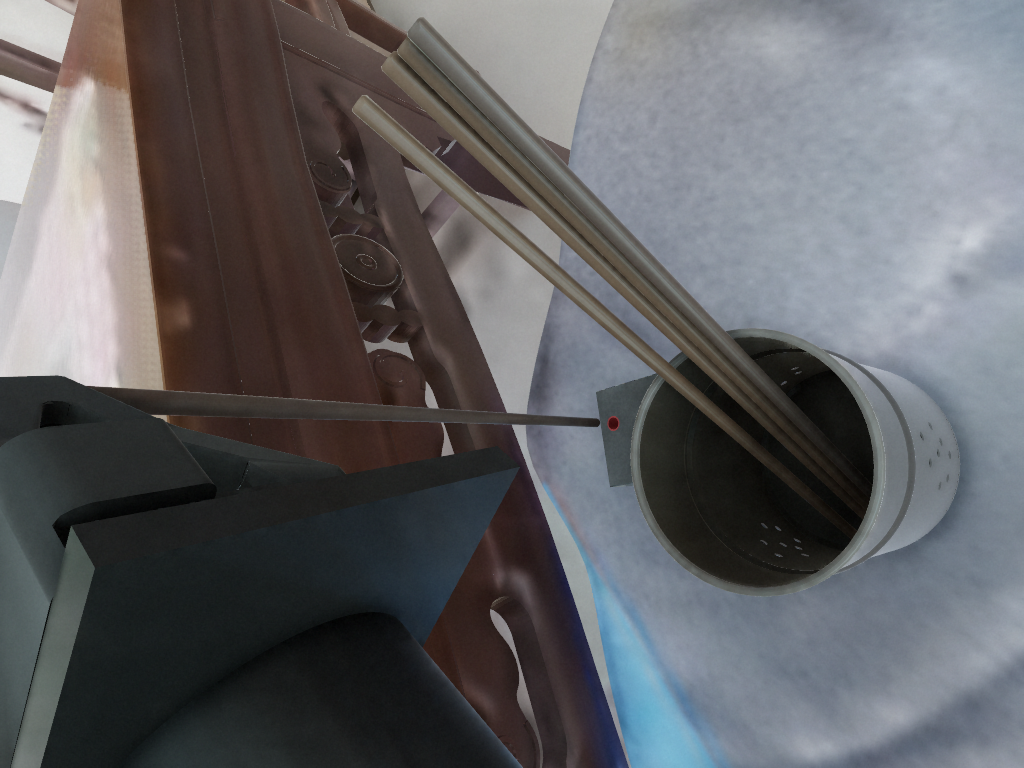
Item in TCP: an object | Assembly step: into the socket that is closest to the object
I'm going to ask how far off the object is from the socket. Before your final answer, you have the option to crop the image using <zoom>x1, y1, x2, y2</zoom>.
<zoom>560, 360, 660, 460</zoom>
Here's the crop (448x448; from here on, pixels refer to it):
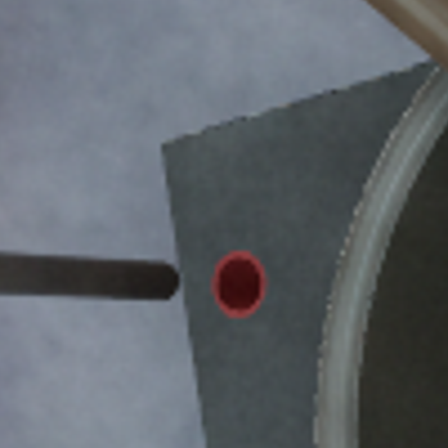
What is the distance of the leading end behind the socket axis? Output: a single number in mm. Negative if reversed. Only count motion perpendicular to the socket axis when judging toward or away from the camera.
2.7
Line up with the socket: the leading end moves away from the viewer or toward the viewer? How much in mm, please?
2.7 mm toward
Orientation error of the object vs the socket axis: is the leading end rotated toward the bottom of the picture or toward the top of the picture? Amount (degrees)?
0°
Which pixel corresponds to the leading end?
[168, 281]
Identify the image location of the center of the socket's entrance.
[239, 284]
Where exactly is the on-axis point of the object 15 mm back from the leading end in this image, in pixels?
[70, 276]
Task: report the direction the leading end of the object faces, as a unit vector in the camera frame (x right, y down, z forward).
[0.72, 0.07, 0.70]
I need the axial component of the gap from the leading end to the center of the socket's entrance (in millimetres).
7.9
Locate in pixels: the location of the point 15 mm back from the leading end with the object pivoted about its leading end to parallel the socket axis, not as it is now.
[69, 275]
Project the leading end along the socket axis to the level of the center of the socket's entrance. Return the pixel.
[217, 284]
